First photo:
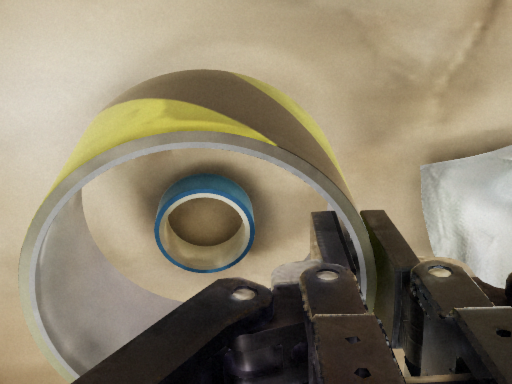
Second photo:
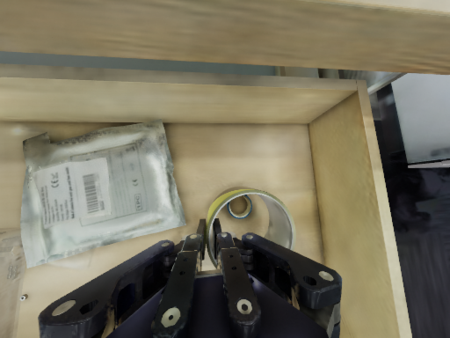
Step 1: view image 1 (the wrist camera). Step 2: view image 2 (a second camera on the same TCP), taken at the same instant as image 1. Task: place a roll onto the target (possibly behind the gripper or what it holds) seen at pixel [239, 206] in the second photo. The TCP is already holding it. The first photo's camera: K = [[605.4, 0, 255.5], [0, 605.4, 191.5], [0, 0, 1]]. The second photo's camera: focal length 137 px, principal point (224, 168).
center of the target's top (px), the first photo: (204, 232)
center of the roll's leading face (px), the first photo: (206, 202)
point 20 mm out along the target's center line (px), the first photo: (203, 267)
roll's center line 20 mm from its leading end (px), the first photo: (204, 233)
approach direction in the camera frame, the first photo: [-0.05, -0.48, 0.88]
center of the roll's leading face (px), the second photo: (240, 219)
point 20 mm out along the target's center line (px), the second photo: (243, 208)
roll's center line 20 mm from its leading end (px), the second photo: (244, 224)
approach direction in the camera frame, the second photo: [-0.10, 0.12, 0.99]
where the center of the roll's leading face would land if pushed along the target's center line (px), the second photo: (239, 218)
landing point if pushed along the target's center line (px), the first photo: (206, 191)
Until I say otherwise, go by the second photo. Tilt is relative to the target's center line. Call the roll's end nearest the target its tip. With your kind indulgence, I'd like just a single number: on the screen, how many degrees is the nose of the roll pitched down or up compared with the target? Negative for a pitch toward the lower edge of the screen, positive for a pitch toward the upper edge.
+4°
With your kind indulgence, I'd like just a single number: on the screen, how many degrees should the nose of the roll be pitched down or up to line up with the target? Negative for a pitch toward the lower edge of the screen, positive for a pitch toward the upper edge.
-4°
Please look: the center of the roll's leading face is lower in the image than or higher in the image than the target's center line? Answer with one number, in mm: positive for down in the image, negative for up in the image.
+16
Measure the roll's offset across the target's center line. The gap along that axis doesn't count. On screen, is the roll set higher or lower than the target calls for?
lower
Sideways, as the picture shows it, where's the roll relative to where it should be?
Too far left
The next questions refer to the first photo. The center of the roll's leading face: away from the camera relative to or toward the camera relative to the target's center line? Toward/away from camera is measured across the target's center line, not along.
toward
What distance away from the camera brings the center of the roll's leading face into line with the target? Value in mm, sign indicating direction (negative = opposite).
+16
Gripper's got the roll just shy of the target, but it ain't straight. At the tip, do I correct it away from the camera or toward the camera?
Toward
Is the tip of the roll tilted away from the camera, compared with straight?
Yes
